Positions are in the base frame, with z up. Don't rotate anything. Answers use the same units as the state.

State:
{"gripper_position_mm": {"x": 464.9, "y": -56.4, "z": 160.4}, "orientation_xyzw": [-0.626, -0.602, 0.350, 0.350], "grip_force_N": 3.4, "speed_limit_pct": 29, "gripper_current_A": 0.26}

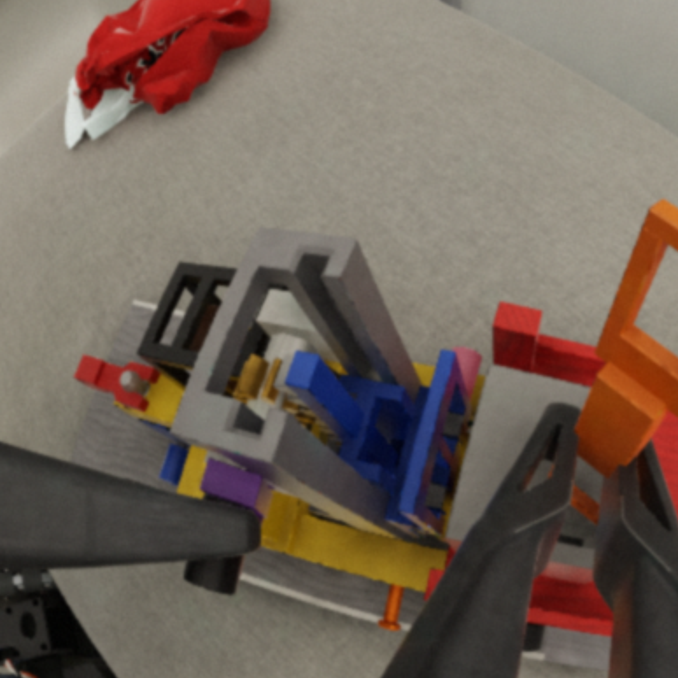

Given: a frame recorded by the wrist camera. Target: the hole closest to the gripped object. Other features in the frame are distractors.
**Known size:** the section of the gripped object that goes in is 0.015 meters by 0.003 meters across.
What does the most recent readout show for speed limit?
29%
